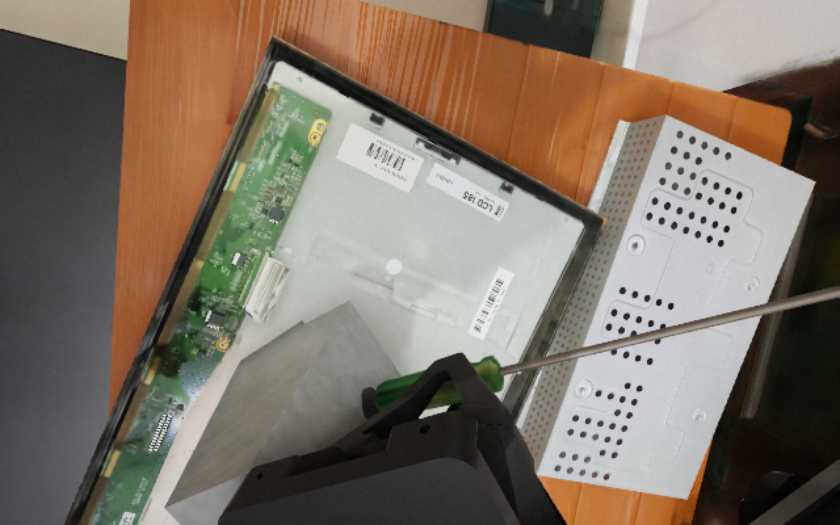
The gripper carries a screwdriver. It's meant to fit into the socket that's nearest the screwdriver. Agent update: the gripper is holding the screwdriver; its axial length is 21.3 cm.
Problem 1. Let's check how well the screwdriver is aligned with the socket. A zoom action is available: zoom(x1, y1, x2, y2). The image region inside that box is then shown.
zoom(350, 320, 490, 460)
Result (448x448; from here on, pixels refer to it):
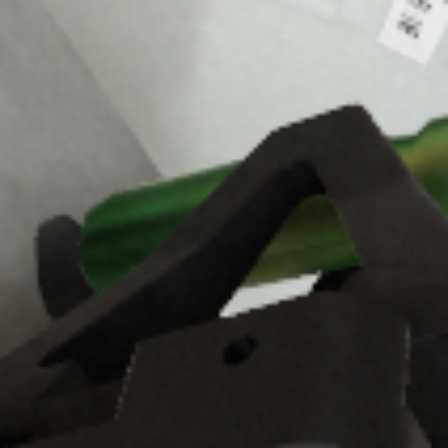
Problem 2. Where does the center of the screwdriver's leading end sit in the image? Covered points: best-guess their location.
(93, 258)
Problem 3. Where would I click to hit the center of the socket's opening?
(76, 283)
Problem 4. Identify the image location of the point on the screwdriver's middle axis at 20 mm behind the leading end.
(207, 231)
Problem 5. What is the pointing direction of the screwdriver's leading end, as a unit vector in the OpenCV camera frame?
[-0.88, 0.32, 0.36]
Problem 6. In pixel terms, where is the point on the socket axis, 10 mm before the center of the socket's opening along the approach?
(132, 259)
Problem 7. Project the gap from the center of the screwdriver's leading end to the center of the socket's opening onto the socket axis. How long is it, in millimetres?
2 mm
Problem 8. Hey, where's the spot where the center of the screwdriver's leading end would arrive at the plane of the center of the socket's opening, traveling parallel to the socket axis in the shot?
(80, 264)
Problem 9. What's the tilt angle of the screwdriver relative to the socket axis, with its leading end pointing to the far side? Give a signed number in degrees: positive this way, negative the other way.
+4
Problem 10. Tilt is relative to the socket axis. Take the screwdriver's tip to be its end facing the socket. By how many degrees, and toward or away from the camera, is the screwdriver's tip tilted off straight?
4 degrees, away from the camera.
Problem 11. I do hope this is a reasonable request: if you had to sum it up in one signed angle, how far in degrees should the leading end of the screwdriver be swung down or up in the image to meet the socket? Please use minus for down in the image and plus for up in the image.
-8°
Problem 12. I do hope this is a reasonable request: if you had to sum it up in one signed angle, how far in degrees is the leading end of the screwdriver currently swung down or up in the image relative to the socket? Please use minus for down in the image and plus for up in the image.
+8°
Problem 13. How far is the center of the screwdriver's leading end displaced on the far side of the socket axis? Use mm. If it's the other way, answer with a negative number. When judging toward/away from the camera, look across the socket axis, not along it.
+3
